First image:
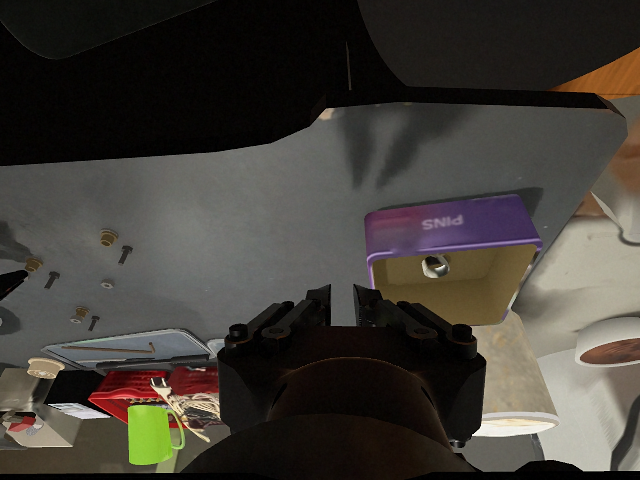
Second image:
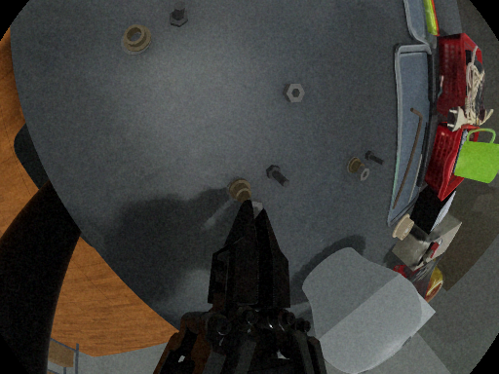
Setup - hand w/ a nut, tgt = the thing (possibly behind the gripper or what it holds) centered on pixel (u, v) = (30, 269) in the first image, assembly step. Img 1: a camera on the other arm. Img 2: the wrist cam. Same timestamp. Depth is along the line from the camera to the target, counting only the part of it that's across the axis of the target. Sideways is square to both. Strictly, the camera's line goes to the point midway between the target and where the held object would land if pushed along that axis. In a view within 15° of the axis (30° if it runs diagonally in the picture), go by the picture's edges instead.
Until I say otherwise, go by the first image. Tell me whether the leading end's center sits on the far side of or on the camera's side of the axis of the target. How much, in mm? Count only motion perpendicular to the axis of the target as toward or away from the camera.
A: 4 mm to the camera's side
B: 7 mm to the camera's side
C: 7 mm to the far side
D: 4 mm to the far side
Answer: C
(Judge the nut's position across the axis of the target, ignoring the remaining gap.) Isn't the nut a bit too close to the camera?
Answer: No
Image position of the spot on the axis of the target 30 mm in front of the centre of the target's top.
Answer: (13, 295)
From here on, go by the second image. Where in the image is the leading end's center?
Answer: (251, 206)
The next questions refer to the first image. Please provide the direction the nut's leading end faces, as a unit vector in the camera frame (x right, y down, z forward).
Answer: [-0.05, -0.75, 0.66]
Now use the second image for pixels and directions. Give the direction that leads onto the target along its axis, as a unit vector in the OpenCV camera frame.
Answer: [-0.34, -0.46, 0.82]
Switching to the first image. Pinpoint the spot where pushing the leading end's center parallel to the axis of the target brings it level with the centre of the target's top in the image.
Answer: (25, 271)
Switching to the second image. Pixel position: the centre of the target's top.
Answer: (244, 195)
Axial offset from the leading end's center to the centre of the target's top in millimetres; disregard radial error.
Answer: 3 mm
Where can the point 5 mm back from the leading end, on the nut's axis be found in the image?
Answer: (253, 210)
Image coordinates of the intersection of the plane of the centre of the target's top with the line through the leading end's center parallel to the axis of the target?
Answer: (249, 203)
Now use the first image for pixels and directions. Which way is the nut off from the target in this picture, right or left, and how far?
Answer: Left, 3 mm
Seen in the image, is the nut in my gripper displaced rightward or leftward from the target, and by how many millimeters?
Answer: Leftward, 3 mm
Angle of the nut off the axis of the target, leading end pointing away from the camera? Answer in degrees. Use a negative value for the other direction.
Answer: +4
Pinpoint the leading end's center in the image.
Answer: (23, 273)
